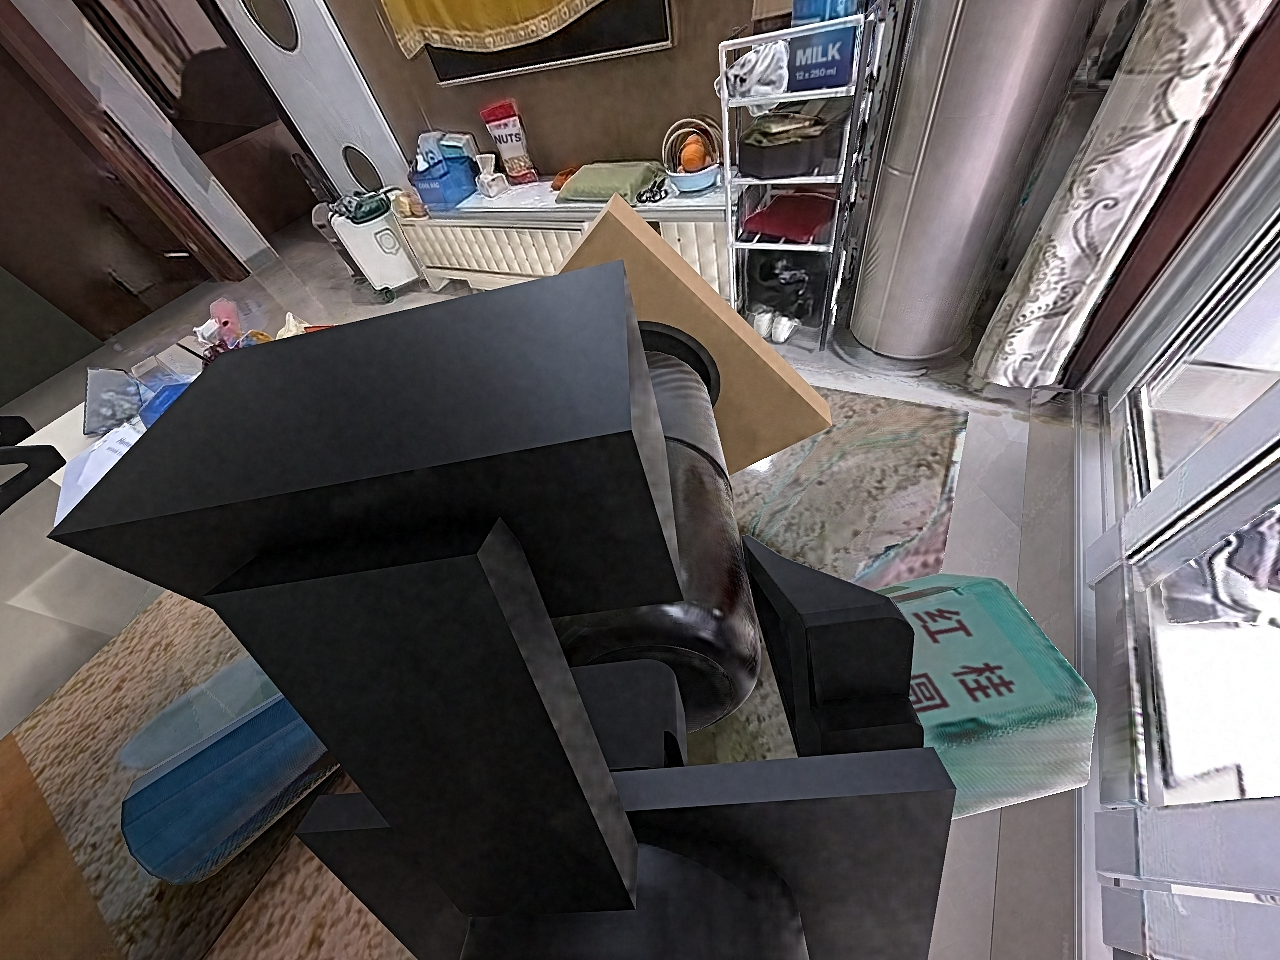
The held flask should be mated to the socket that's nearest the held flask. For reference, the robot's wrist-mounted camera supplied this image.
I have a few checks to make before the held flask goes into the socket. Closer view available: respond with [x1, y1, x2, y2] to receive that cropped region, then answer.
[380, 190, 900, 710]
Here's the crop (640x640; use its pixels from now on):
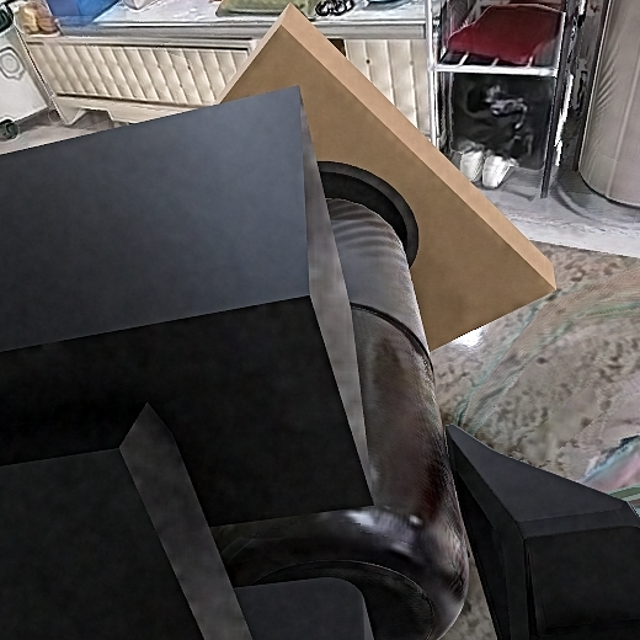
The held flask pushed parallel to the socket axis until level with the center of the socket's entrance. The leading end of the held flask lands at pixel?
(334, 238)
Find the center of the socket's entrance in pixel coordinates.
(328, 239)
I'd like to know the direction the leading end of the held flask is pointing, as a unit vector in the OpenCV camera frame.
[0.01, -0.58, 0.82]
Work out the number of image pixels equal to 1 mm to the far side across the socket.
1.4
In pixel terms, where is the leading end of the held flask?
(327, 275)
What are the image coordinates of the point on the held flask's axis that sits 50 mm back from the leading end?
(328, 328)
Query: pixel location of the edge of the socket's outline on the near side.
(341, 173)
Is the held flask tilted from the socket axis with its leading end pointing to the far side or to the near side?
Far side
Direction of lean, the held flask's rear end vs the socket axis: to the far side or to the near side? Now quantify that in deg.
Near side, 19 degrees
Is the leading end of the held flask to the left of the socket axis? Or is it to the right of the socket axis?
Right
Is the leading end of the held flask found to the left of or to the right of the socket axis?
Right
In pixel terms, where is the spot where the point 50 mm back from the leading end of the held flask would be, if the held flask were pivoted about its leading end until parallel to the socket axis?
(312, 354)
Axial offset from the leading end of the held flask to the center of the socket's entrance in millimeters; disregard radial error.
27.8 mm
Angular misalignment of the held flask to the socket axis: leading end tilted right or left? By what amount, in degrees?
Left, 5 degrees
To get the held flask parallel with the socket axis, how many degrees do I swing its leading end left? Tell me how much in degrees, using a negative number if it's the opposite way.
-5
